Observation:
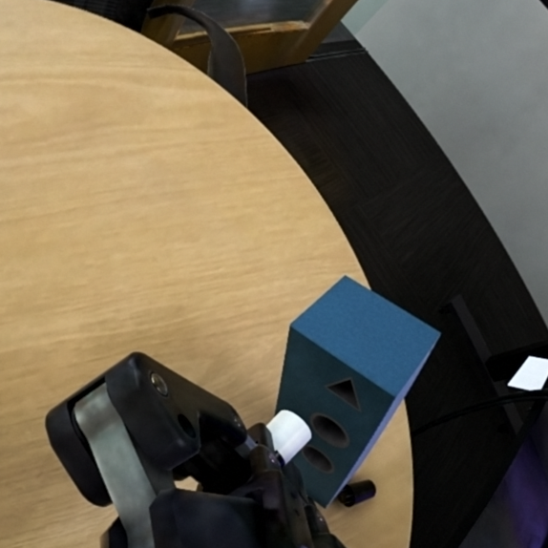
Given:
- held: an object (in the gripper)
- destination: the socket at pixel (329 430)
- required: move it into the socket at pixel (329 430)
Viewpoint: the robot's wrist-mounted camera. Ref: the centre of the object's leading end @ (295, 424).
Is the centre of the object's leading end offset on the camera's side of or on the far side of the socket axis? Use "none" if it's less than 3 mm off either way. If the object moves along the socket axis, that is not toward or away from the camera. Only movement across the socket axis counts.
Camera's side
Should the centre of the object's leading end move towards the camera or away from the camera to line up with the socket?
Away
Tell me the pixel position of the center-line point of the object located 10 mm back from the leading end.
(281, 439)
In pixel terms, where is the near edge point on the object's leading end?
(301, 418)
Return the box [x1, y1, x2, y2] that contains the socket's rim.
[312, 415, 346, 445]
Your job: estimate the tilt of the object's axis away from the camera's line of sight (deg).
66.1 deg
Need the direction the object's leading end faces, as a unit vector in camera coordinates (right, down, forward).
[0.66, -0.49, 0.58]
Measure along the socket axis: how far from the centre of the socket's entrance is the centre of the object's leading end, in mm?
12.6 mm
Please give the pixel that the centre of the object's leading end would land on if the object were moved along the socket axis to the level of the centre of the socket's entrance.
(312, 406)
